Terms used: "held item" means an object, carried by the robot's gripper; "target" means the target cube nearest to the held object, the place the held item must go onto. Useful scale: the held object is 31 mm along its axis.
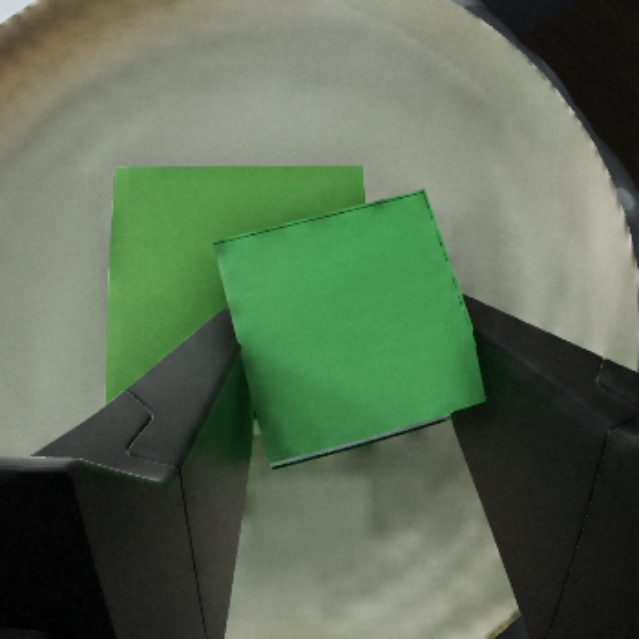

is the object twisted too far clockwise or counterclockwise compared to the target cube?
counterclockwise
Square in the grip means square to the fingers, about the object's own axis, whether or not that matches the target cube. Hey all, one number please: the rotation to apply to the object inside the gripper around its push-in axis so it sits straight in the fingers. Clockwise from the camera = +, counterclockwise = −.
12°
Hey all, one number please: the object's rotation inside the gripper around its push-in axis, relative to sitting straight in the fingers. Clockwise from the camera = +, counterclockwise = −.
-12°
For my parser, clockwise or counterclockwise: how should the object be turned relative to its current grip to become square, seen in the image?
clockwise
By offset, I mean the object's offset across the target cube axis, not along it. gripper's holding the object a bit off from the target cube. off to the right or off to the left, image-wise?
to the right
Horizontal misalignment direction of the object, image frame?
right
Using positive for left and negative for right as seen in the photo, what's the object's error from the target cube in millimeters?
-17.0 mm
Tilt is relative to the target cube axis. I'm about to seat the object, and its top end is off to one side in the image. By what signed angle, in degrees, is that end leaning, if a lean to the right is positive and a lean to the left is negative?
-3°
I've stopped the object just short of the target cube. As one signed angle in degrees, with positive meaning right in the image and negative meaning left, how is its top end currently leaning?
-3°
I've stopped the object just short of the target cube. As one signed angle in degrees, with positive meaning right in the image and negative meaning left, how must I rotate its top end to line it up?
3°
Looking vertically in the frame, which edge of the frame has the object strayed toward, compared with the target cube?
The bottom edge
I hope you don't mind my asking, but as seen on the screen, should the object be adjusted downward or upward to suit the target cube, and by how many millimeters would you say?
Upward, 15.0 mm
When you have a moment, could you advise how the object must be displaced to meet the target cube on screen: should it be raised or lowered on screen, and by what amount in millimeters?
Raised, 15.0 mm
